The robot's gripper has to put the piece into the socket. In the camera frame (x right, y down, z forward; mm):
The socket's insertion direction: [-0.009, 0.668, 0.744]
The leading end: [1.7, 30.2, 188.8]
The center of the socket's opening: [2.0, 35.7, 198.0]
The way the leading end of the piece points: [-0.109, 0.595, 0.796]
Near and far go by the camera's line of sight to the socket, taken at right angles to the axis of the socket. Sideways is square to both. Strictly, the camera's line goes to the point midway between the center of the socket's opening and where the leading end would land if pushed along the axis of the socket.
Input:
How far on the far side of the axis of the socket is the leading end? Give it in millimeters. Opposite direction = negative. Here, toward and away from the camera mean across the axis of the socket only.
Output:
-2.0
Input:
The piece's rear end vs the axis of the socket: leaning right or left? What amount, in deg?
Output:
right, 6°
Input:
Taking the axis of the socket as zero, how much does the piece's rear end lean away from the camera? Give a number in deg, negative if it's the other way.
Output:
-5
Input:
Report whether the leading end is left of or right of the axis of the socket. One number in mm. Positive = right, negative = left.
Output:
-0.3
